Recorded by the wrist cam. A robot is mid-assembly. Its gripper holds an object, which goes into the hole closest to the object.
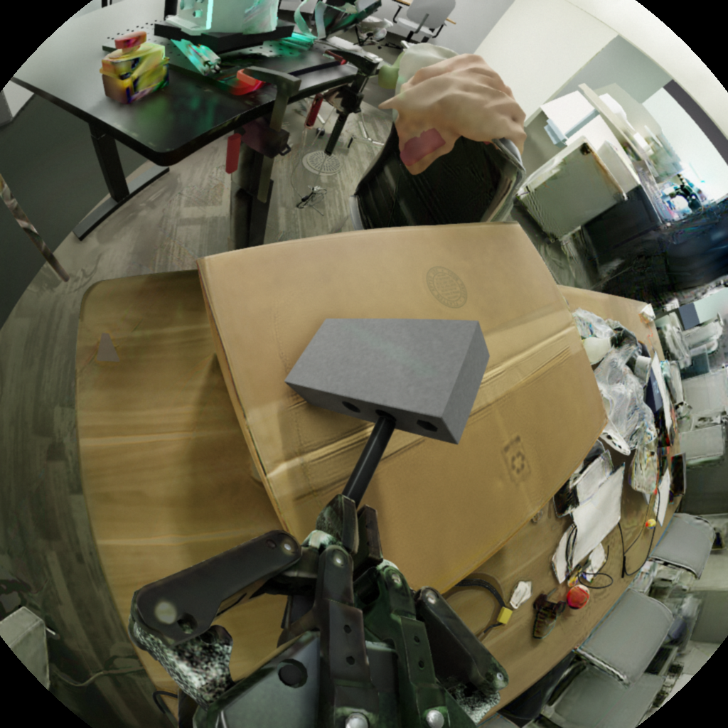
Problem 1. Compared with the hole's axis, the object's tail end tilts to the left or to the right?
right
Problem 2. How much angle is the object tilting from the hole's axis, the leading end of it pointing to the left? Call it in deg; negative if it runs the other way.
+2
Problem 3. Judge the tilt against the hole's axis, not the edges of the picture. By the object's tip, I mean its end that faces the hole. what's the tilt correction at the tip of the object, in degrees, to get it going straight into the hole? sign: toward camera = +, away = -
+4°
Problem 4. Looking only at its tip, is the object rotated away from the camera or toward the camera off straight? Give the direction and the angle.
Away from the camera, 4°
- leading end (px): [388, 419]
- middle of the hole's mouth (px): [385, 415]
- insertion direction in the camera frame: [0.45, -0.80, 0.40]
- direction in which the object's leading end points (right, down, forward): [0.42, -0.78, 0.47]
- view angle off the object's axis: 69 degrees
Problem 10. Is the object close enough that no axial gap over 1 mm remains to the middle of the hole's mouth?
yes
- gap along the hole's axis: 0.7 mm
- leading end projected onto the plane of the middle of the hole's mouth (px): [388, 418]
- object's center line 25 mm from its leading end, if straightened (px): [367, 459]
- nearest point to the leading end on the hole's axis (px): [385, 416]
